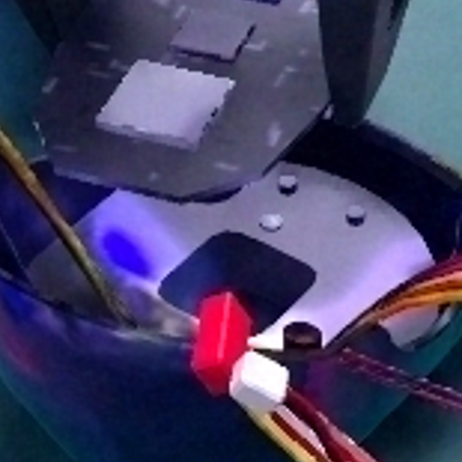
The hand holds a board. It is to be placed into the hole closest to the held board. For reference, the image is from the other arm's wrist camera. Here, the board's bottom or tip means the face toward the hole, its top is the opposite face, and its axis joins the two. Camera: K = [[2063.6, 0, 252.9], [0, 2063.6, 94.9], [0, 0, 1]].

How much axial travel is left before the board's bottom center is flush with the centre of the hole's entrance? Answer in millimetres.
28 mm
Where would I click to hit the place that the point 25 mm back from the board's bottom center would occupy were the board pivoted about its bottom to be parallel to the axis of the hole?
(203, 48)
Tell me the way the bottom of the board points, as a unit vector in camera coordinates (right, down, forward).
[0.00, 0.79, 0.61]
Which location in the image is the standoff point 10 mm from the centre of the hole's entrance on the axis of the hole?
(236, 236)
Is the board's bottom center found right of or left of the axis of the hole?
Left
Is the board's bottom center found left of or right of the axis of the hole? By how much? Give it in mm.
Left, 4 mm
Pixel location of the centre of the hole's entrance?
(237, 282)
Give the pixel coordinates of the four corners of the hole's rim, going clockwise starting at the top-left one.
(146, 293), (224, 224), (327, 272), (251, 346)
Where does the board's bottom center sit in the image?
(208, 182)
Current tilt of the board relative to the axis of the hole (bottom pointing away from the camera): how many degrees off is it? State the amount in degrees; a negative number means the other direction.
1
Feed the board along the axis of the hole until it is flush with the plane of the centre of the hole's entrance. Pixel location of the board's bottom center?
(212, 317)
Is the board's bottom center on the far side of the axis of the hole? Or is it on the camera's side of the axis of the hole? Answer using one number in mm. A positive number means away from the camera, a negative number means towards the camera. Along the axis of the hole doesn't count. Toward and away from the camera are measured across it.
-8
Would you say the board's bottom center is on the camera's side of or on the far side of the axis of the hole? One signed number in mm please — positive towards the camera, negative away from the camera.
8
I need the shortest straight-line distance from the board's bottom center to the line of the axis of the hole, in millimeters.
9 mm
